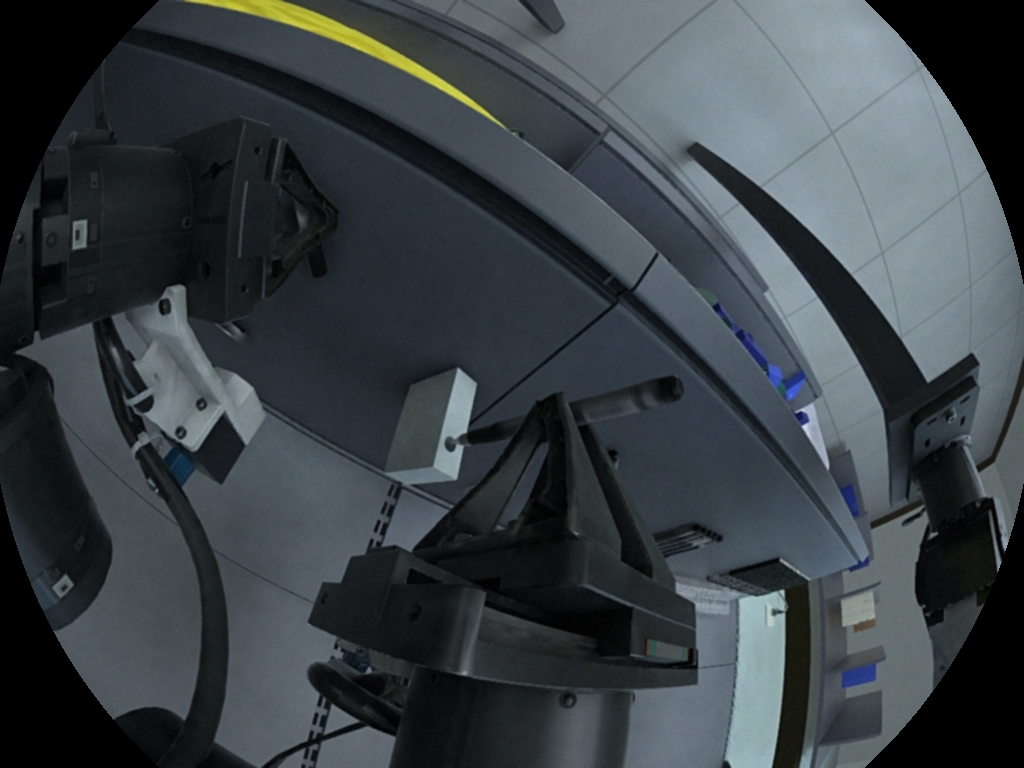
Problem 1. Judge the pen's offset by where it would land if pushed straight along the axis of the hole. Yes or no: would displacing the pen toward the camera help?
No
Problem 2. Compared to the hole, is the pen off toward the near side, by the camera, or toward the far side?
Toward the near side, 6.9 mm.
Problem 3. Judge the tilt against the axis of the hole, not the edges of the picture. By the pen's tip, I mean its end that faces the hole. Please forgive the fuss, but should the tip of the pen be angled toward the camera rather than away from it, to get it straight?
Yes
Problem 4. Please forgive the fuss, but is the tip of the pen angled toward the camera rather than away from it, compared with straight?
No
